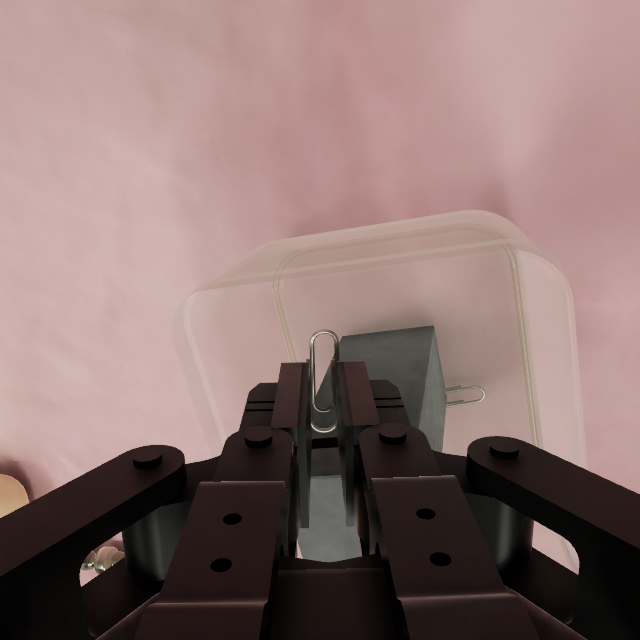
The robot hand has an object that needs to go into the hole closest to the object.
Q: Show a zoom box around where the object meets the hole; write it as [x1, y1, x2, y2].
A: [250, 320, 430, 500]
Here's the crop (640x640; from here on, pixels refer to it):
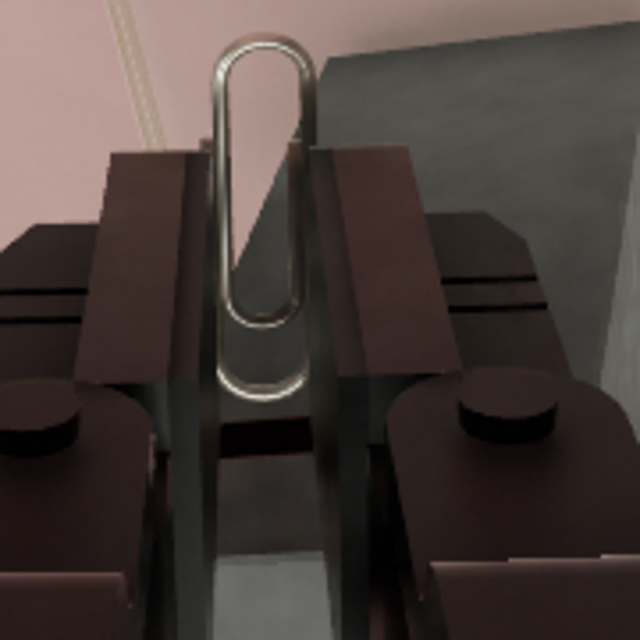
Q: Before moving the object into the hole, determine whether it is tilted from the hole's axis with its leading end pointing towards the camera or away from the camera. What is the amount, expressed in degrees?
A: Away, 3°
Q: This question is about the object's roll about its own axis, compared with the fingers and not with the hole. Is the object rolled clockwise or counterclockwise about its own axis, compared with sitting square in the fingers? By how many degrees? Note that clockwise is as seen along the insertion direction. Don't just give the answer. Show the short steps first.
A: Across its leading end, its midline runs from (221, 402) to (307, 398)
Square in the fingers, that would run from (221, 401) to (307, 399)
So it's rolled about 2° counterclockwise
Answer: Counterclockwise, 2°
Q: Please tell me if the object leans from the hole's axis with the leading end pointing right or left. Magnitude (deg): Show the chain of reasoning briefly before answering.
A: Leading end at (264, 400)
20 mm back along its center line: (258, 148)
If it were straight, that would be at (198, 151)
The difference has a component of 58.9 px right
At about 14.81 px/mm, that's 58.9 / 14.81 = 4.0 mm
Its back end leans asin(4.0 / 20) = 12° that way, so its leading end points left
Answer: Left, 12°
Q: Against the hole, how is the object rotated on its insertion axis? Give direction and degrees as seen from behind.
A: Anticlockwise 15°
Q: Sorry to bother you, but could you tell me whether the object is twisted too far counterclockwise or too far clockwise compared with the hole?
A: Counterclockwise
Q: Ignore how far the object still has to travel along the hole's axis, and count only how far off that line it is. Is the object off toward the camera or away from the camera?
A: toward the camera
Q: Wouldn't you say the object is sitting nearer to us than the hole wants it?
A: Yes
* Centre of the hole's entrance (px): (282, 436)
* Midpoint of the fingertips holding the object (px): (263, 323)
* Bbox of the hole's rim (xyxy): [202, 413, 362, 459]
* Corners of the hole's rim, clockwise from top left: (216, 423), (362, 413), (351, 449), (202, 459)
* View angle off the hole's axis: 58°
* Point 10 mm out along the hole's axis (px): (252, 320)
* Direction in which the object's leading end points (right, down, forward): [0.02, 0.92, 0.39]
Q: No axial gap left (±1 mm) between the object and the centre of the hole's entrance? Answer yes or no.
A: No
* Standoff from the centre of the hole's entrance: 6.4 mm
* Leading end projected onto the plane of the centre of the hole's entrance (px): (284, 476)
